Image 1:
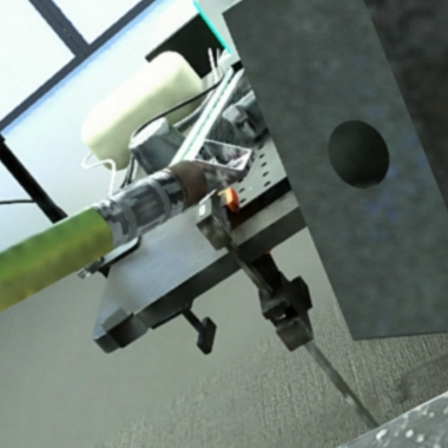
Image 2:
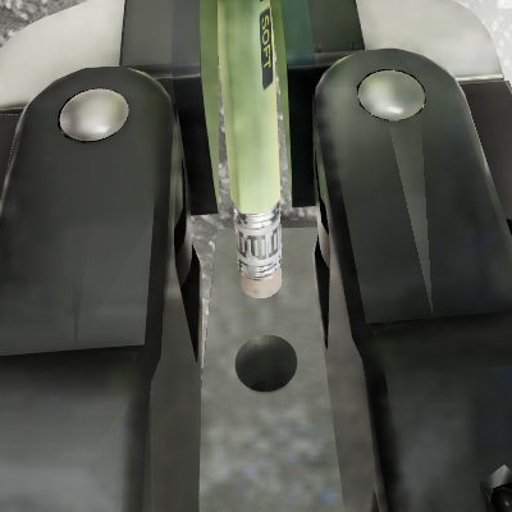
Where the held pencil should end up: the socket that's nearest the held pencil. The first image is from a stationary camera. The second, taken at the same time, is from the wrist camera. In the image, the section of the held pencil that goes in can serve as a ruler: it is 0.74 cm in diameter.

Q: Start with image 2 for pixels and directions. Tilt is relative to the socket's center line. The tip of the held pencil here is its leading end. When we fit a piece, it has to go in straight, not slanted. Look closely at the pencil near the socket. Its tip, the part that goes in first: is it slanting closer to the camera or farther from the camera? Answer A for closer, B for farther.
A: A

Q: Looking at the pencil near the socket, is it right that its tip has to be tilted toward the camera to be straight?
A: No

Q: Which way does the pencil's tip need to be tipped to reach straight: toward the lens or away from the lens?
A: Away from the lens, by 4.4°.

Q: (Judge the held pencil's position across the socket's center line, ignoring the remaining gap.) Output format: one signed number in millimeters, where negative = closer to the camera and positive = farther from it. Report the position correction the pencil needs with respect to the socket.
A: 6.8

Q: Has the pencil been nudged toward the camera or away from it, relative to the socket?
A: Toward it

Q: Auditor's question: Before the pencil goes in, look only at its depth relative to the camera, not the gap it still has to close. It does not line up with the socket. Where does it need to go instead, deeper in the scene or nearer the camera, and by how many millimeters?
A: Deeper in the scene, 6.8 mm
